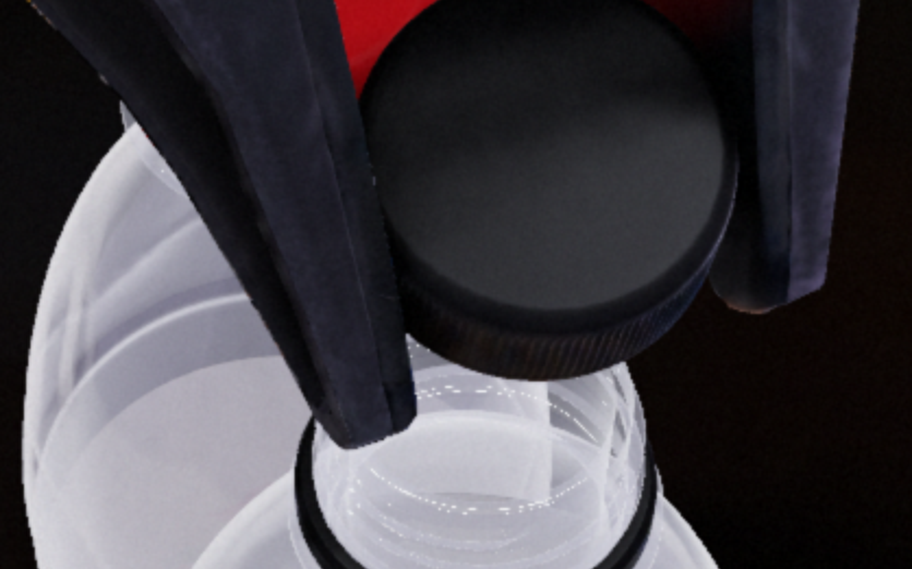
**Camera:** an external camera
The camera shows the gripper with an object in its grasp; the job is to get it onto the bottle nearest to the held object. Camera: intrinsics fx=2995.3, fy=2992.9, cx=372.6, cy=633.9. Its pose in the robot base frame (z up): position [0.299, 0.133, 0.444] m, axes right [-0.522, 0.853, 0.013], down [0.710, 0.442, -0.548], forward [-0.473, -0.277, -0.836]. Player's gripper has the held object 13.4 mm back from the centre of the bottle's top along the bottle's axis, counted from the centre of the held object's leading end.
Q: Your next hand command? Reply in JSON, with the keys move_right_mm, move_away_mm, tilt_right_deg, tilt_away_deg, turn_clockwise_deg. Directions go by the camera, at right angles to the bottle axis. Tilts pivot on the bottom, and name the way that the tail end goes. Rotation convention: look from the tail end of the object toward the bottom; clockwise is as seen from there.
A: {"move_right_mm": -2.6, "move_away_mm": -9.0, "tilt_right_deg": -5, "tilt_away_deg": 19, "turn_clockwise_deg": 0}
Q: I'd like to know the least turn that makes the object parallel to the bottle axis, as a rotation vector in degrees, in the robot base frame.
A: [13, -15, 0]
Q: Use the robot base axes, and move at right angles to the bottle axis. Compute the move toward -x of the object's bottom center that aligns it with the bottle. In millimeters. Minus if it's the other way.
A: -9.2
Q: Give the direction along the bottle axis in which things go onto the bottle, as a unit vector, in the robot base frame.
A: [0.00, 0.00, -1.00]
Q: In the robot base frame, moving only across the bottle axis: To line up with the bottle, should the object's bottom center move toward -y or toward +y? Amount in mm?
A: +y, 1.7 mm
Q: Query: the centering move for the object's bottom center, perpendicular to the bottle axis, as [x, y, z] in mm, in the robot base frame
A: [9.2, 1.7, 0.0]
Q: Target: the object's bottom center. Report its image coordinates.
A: [530, 202]
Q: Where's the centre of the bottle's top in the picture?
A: [482, 393]
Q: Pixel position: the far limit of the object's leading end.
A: [548, 29]
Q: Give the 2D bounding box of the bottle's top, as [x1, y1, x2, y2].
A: [331, 276, 633, 516]
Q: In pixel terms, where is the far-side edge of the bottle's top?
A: [492, 275]
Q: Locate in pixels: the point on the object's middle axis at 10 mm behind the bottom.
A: [545, 152]
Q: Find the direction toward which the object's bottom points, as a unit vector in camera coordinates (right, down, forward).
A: [-0.06, 0.24, 0.97]
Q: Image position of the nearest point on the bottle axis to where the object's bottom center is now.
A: [490, 287]
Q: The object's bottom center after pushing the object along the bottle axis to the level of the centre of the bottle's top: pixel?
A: [521, 310]
